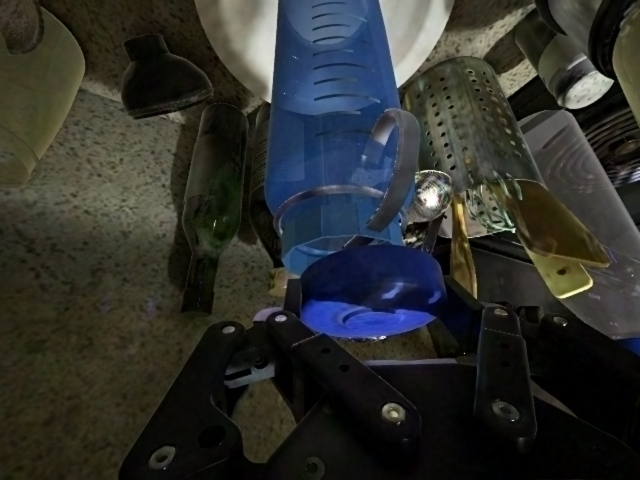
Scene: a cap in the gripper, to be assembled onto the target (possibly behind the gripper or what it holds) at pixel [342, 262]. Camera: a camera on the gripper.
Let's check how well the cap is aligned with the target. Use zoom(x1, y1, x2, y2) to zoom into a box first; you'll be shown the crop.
zoom(180, 130, 510, 460)
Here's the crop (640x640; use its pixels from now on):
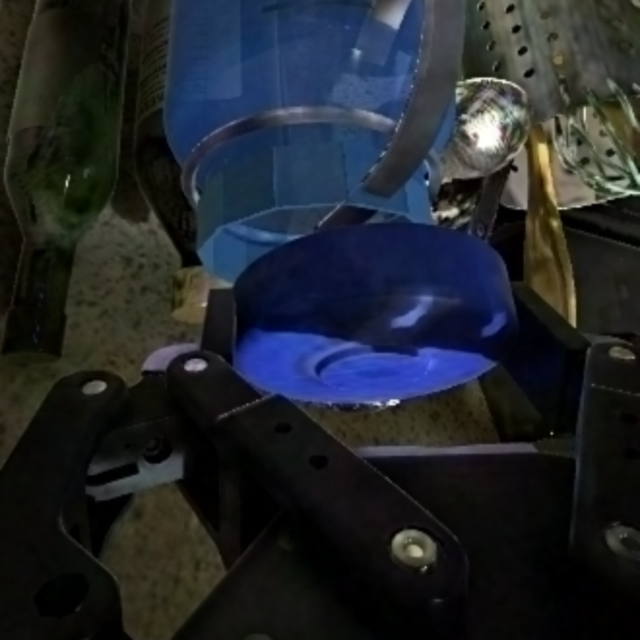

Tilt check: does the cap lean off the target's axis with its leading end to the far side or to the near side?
Far side

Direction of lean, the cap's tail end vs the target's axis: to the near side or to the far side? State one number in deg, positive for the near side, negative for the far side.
+8.5

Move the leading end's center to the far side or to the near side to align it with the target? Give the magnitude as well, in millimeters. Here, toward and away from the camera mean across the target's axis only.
Far side, 0.3 mm

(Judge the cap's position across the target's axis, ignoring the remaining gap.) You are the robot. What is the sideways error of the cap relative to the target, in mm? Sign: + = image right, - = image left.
+13.4 mm

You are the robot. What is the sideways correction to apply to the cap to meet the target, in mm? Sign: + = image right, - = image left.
-13.4 mm

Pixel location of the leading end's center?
[366, 291]

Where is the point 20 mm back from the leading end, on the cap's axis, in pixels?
[375, 362]

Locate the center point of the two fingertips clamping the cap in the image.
[360, 303]

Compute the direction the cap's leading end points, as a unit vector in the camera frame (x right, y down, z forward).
[-0.03, -0.82, 0.57]

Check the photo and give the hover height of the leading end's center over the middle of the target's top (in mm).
11.6 mm

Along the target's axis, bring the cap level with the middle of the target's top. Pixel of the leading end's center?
[361, 252]
